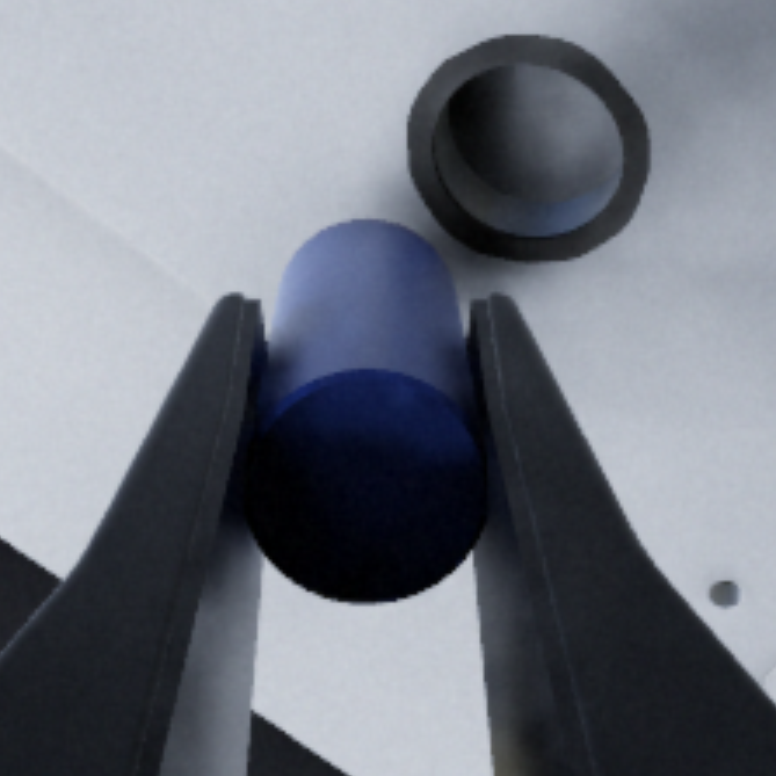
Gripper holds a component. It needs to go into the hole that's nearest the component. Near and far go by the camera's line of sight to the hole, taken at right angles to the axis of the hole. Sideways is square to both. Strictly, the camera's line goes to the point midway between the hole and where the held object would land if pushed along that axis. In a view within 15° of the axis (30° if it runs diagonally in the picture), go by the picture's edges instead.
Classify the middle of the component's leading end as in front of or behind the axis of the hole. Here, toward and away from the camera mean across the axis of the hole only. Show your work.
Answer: Leading end at (367, 305), hole at (527, 155)
Gap along the axis ≈ 7.6 mm
Pushed straight in, it lands at (385, 266)
Its miss has a component of 156.6 px away from the viewer
Scale that way ≈ 9.72 px/mm
Offset = 156.6 / 9.72 = 16.1 mm
Answer: behind
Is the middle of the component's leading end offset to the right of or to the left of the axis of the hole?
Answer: left
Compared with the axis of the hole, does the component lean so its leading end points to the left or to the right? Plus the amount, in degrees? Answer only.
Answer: 7 degrees left
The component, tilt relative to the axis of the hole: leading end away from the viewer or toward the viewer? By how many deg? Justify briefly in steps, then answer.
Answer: If it were straight, the component would be seen about 32° from end-on
It's seen about 14° from end-on
Its back end leans 32 - 14 = 18° toward the viewer, so its leading end points away from the viewer
Answer: 18 degrees away
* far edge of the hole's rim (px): (494, 234)
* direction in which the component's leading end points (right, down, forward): [-0.10, -0.28, 0.95]
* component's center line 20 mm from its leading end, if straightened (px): (313, 426)
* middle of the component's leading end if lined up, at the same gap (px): (514, 192)
